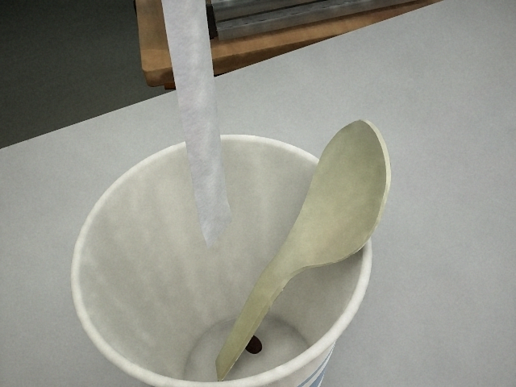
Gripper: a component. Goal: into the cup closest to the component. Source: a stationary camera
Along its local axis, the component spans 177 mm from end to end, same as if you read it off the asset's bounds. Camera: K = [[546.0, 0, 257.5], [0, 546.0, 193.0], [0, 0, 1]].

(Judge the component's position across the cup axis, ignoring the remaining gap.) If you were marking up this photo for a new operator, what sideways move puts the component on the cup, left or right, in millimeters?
Left, 0.6 mm
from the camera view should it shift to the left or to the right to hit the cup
to the left
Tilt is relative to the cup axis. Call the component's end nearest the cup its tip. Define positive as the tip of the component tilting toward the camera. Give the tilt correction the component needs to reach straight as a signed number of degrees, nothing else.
-2
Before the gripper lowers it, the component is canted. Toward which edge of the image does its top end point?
Right
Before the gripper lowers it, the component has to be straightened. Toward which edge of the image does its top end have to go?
Left
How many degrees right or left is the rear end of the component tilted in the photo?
3° right.
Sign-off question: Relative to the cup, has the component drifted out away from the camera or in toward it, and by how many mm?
Out away from the camera, 1.2 mm
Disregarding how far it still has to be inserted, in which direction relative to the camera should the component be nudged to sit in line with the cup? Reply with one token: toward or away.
toward
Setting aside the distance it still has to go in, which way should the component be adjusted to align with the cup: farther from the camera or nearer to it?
Nearer
